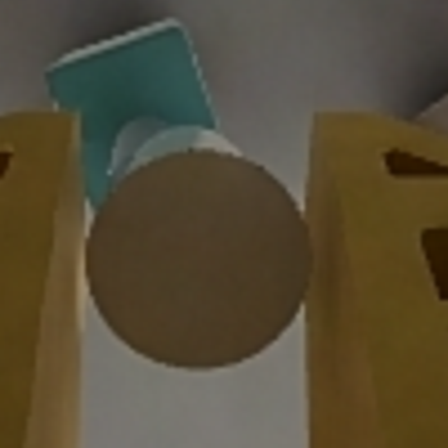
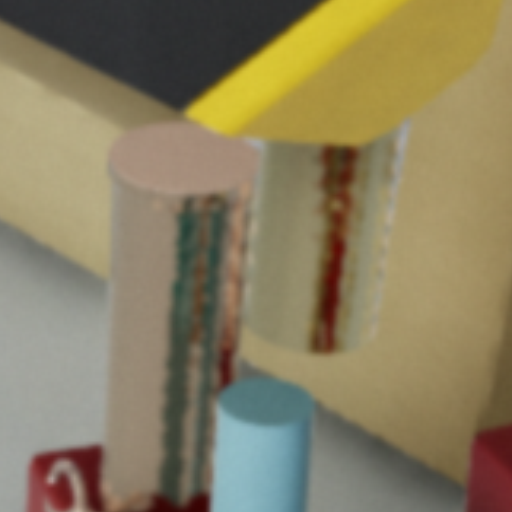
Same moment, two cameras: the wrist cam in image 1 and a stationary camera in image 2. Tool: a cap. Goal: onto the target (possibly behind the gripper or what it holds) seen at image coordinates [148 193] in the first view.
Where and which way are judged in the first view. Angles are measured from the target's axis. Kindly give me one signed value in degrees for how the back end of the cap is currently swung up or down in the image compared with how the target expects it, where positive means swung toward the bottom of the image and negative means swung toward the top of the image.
-3°
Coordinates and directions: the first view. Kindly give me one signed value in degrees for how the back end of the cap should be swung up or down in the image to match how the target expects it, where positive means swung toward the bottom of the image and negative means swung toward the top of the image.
+3°
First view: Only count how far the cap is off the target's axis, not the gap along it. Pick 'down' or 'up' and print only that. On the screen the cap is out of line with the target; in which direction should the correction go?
down
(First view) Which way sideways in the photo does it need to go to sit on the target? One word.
left
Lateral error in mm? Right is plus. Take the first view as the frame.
3.9 mm
